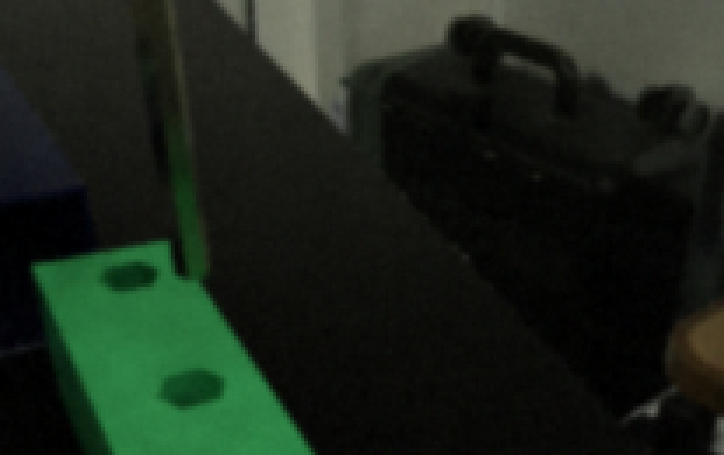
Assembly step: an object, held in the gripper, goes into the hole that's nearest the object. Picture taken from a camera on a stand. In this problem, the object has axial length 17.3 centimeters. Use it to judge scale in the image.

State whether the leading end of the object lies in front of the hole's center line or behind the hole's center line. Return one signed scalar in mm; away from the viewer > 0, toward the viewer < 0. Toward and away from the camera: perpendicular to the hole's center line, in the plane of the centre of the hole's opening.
2.8
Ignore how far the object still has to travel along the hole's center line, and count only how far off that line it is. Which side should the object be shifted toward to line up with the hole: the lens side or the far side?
the lens side
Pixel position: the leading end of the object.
[193, 275]
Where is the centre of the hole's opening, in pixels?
[192, 388]
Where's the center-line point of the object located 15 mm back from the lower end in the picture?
[181, 162]
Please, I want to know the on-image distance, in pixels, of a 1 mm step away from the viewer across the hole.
4.3
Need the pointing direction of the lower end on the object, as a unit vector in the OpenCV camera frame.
[-0.07, 0.81, 0.58]
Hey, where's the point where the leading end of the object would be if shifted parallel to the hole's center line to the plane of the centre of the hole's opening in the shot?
[206, 374]
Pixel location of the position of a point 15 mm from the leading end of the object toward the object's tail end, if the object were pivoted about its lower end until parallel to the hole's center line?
[177, 162]
